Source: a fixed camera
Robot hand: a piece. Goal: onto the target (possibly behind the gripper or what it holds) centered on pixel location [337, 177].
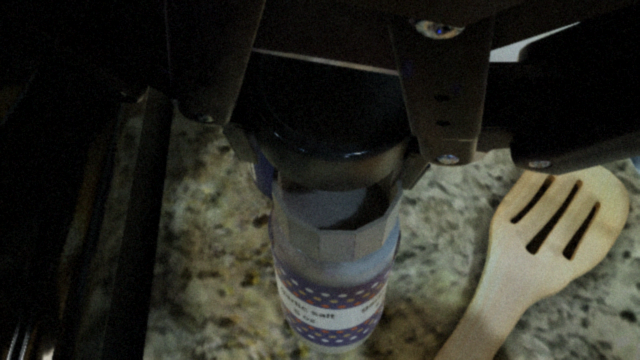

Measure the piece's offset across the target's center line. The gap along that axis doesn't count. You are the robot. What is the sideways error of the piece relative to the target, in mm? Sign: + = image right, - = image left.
-2 mm
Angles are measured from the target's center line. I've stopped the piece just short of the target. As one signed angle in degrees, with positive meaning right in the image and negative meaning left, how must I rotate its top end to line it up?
-2°
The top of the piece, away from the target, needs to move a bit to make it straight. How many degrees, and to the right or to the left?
2° to the left
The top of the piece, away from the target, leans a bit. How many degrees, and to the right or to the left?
2° to the right
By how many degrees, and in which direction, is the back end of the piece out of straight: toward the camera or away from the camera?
11°, toward the camera
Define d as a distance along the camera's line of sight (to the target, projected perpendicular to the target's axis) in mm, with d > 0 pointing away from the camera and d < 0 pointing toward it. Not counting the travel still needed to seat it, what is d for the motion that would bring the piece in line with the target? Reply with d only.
-10
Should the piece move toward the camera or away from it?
toward
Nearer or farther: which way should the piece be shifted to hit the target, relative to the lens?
Nearer
